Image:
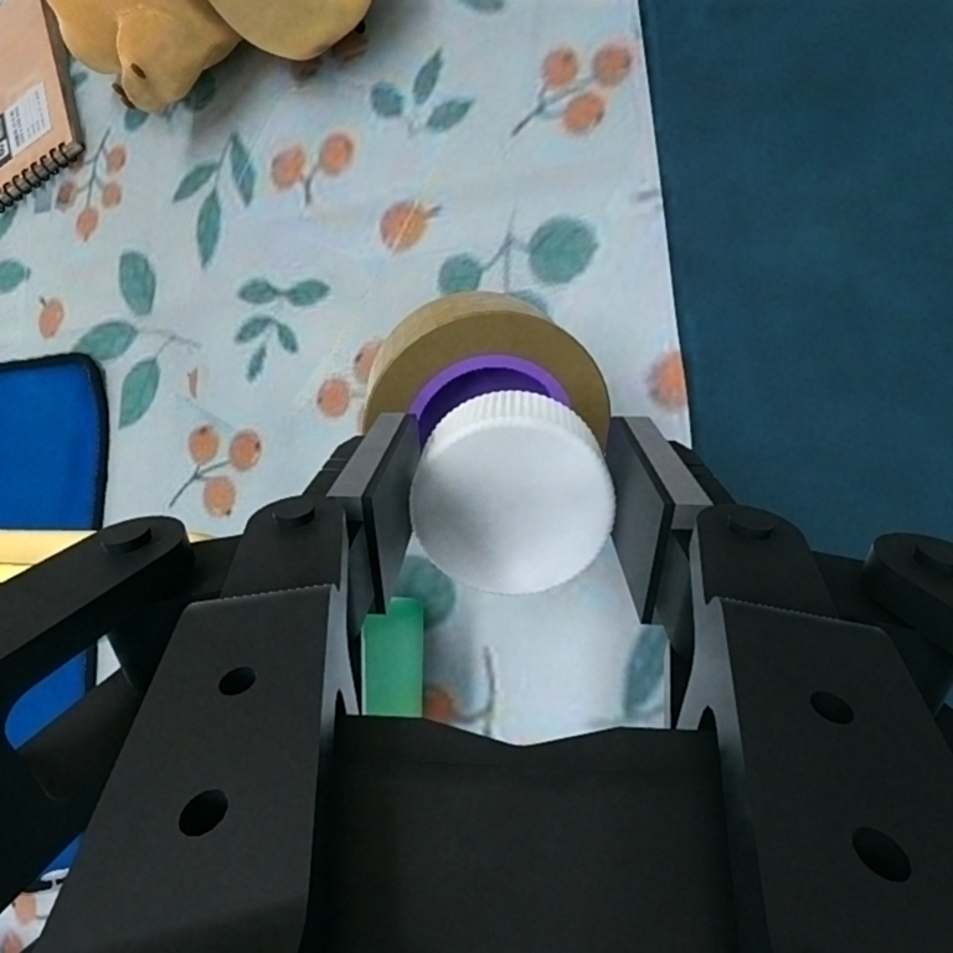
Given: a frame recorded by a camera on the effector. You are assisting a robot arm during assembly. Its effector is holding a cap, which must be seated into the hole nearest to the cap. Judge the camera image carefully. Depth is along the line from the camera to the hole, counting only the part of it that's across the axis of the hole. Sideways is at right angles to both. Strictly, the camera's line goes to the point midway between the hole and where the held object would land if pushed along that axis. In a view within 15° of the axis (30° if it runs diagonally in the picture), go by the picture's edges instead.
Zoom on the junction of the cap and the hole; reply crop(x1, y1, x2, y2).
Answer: crop(330, 290, 660, 620)
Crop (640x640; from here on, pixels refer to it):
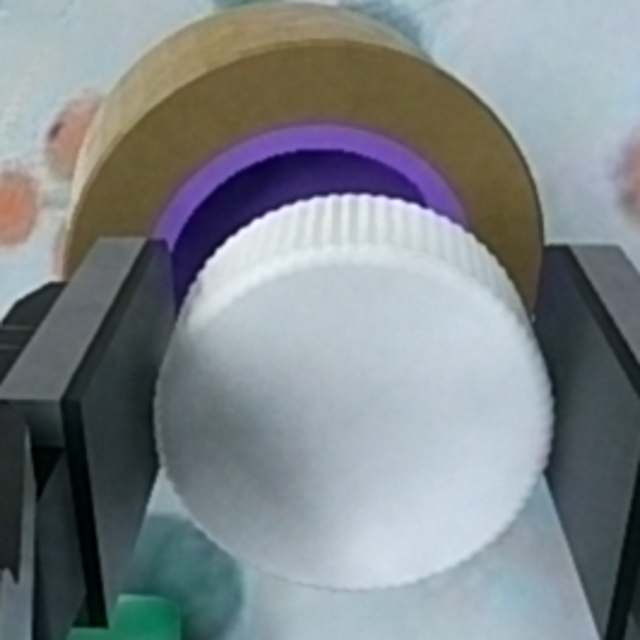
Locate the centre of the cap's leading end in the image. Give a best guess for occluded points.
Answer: (350,365)
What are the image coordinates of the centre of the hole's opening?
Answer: (311,291)
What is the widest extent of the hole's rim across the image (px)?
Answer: 293
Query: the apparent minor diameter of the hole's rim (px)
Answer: 260
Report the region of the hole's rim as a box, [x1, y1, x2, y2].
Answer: [165, 149, 453, 413]
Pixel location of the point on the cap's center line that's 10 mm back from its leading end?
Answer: (350,407)
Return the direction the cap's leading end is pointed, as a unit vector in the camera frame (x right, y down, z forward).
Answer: [0.06, -0.44, 0.90]
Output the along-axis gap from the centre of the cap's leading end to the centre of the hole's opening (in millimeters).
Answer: 27.9
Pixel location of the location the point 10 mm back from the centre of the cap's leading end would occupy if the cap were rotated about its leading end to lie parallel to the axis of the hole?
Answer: (369,411)
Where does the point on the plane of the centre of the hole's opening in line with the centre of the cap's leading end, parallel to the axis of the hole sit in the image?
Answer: (310,267)
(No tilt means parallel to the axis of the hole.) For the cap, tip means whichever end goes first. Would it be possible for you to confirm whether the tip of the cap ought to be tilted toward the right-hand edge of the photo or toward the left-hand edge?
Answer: It ought to be tilted toward the left-hand edge.
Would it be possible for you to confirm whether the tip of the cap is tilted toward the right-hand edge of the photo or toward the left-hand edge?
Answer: It is tilted toward the right-hand edge.
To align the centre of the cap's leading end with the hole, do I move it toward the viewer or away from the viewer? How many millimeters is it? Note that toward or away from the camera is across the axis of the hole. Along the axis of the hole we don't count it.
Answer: 3.5 mm away
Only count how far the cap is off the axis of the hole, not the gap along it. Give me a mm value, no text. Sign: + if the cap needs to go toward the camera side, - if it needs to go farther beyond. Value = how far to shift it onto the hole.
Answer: -3.5
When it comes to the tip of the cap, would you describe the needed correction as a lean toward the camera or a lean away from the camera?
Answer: Toward
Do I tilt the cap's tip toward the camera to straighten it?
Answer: Yes.
